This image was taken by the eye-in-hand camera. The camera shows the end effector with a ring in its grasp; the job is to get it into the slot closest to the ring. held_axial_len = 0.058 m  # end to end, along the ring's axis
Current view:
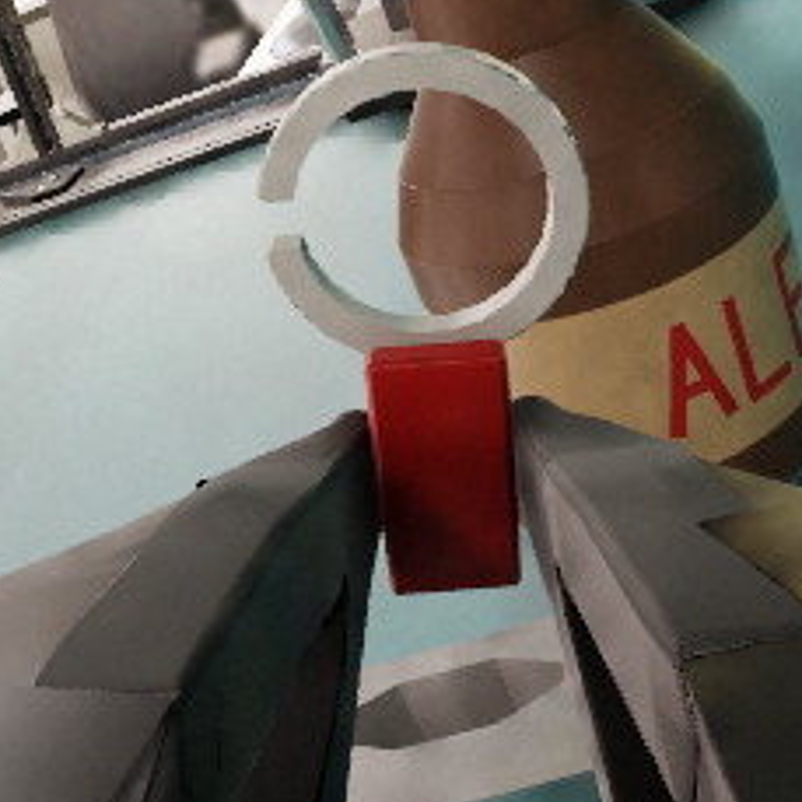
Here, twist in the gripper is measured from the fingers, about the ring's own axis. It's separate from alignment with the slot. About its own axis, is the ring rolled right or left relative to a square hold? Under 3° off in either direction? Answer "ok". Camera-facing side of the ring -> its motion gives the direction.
ok
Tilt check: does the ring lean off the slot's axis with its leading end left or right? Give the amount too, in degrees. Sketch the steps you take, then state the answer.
Leading end at [455, 566]
50 mm back along its center line: [416, 127]
If it were straight, that would be at [280, 151]
The difference has a component of 130.6 px right
At about 10.55 px/mm, that's 130.6 / 10.55 = 12.4 mm
Its tail end leans asin(12.4 / 50) = 14° that way, so its leading end points left
=> left, 14°
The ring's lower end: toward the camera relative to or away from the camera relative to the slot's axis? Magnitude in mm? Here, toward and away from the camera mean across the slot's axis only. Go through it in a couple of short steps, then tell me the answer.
Leading end at [455, 566], slot at [445, 703]
Gap along the axis ≈ 18.6 mm
Pushed straight in, it lands at [509, 687]
Its miss has a component of 11.4 px toward the camera
Scale that way ≈ 5.18 px/mm
Offset = 11.4 / 5.18 = 2.2 mm
=> toward, 2.2 mm
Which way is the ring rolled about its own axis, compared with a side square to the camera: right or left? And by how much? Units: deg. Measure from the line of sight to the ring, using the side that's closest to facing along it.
left, 1°
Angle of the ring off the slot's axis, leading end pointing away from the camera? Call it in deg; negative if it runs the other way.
6
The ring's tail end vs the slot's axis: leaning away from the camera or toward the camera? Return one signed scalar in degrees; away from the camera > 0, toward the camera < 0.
-6
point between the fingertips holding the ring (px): [444, 434]
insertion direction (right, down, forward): [0.33, 0.90, 0.27]
